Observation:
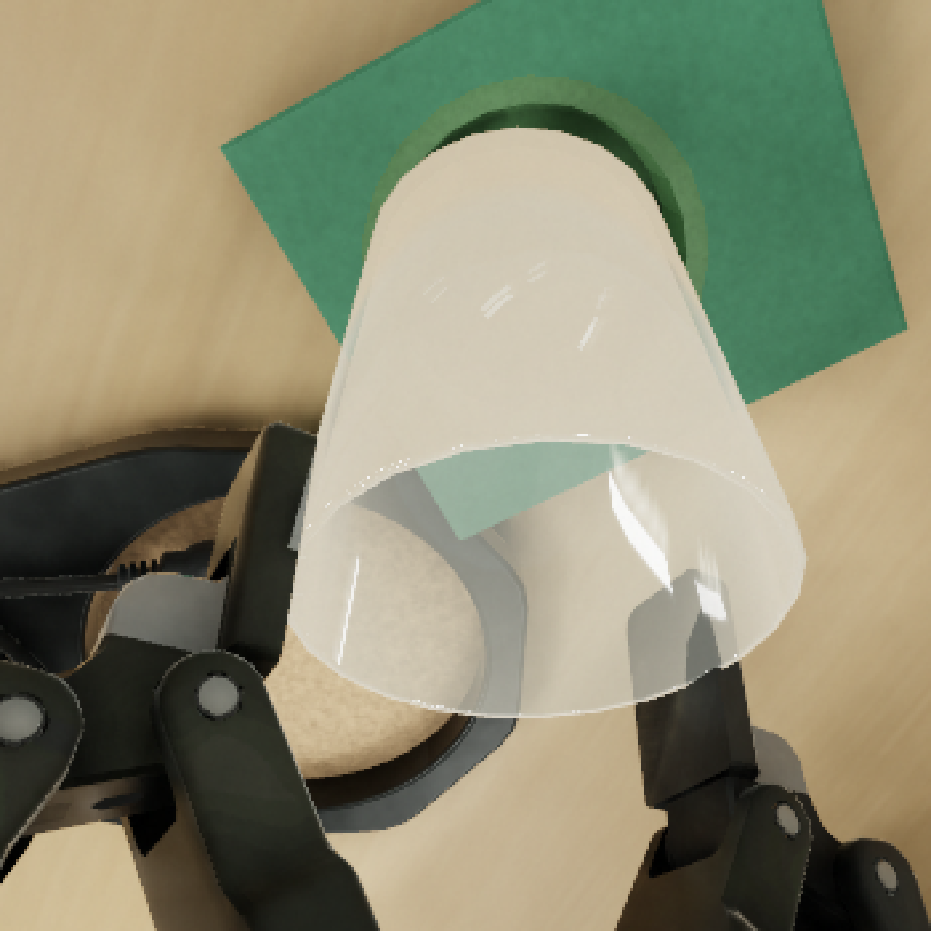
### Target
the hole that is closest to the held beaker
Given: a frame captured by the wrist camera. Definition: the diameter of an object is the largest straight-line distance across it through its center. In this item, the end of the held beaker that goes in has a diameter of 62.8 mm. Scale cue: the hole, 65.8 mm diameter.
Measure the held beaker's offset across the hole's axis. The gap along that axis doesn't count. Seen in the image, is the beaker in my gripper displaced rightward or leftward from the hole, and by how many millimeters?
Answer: Leftward, 5 mm
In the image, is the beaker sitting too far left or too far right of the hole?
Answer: Left
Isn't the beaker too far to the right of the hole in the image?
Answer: No
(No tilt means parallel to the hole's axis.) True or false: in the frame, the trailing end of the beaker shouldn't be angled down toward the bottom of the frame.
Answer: True
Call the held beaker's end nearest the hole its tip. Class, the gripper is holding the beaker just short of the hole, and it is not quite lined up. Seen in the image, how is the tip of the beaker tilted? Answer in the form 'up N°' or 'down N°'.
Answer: up 24°
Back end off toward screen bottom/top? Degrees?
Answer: Toward screen bottom, 24°
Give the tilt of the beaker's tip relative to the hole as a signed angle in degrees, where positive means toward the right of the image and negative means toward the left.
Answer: +3°
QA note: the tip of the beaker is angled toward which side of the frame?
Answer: Right
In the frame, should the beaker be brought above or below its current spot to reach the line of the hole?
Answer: Below
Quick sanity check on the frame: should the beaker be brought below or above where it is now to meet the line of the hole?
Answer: Below
